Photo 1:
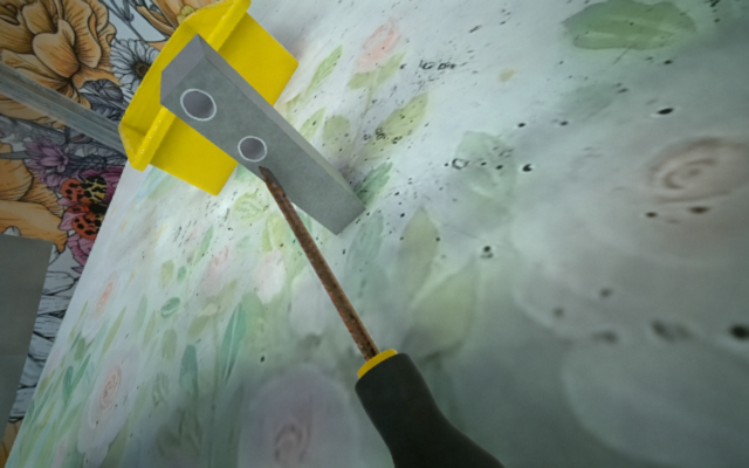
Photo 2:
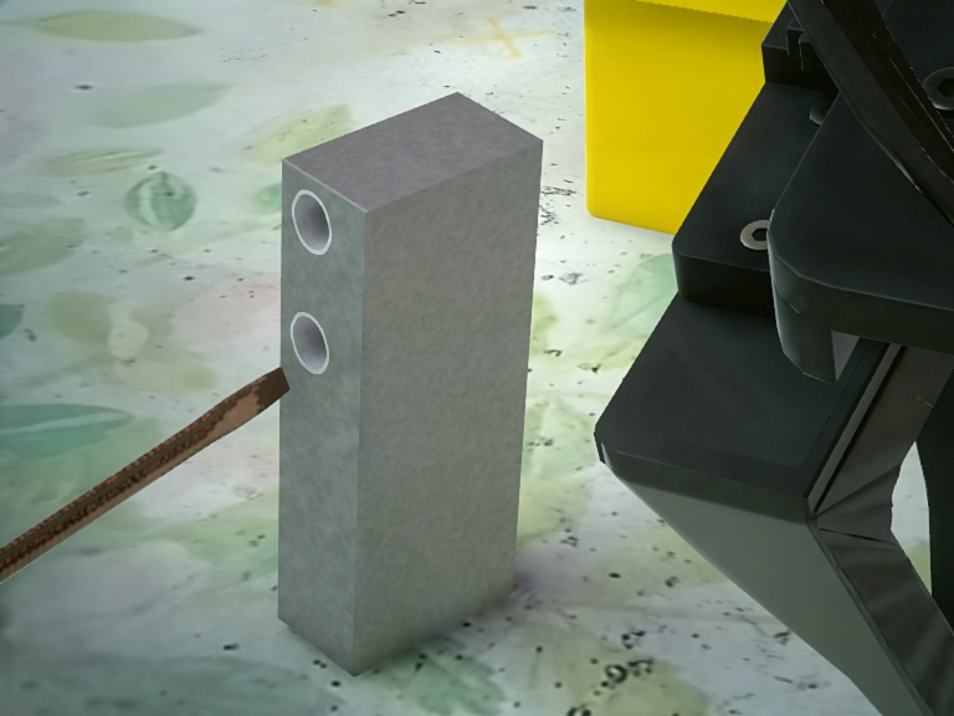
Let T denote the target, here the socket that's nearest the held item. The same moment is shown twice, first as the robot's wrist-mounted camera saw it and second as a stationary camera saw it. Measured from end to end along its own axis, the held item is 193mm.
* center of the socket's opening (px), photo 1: (252, 149)
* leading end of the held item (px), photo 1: (263, 168)
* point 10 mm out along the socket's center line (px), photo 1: (256, 159)
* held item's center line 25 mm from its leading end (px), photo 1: (284, 204)
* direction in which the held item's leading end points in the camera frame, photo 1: [-0.51, -0.69, 0.51]
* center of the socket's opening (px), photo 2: (309, 343)
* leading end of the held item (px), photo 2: (285, 378)
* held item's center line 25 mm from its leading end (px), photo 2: (180, 447)
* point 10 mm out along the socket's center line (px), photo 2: (267, 361)
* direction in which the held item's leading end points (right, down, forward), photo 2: [0.74, -0.51, 0.44]
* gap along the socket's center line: 4 mm
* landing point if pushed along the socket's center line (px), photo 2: (300, 371)
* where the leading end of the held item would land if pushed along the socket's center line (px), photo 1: (262, 164)
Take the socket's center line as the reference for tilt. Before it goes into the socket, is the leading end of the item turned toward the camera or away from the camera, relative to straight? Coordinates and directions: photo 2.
toward
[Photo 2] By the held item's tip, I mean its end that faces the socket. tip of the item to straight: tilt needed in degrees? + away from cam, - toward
+8°
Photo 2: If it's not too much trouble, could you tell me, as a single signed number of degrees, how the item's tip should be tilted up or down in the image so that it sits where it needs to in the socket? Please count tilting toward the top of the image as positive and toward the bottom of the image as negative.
-9°
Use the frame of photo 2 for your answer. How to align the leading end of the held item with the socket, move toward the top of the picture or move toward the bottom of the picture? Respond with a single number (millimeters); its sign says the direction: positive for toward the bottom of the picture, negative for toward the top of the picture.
-4
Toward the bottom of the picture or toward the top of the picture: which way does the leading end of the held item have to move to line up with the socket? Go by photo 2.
up
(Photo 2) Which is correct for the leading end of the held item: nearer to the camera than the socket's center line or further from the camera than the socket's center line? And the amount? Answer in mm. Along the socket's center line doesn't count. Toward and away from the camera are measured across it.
7 mm further
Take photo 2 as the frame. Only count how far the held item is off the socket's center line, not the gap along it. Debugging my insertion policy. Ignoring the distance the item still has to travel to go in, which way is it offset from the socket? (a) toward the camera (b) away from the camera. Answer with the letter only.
b
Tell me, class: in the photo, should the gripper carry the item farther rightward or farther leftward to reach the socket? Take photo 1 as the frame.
It should carry it farther leftward.
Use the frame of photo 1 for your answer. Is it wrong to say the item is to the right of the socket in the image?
No
